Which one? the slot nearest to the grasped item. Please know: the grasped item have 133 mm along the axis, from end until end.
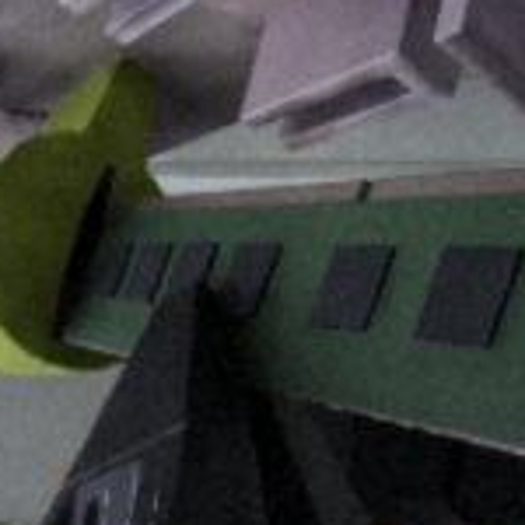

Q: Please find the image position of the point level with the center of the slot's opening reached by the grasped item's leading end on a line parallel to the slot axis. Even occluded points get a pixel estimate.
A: [80, 273]
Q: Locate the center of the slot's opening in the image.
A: [83, 250]
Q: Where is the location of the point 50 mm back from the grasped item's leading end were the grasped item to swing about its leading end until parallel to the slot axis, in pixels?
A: [252, 229]
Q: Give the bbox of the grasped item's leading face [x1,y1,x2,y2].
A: [60, 199, 122, 342]
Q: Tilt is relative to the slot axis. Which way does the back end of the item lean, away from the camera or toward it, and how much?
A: Toward the camera, 6 degrees.
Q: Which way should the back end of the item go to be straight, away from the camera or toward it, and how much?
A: Away from the camera, 6 degrees.
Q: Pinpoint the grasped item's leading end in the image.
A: [92, 270]
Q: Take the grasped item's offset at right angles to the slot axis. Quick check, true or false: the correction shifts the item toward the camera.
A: False
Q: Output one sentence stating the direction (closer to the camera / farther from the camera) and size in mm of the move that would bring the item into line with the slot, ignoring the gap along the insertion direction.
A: Move it 2.1 mm farther from the camera.
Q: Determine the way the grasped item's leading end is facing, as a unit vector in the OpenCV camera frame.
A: [-0.48, -0.11, 0.87]
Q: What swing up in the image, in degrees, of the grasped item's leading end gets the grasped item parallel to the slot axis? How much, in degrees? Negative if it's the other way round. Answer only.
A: -8
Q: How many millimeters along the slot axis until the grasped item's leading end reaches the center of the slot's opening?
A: 4.8 mm
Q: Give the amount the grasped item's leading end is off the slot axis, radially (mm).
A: 4.7 mm
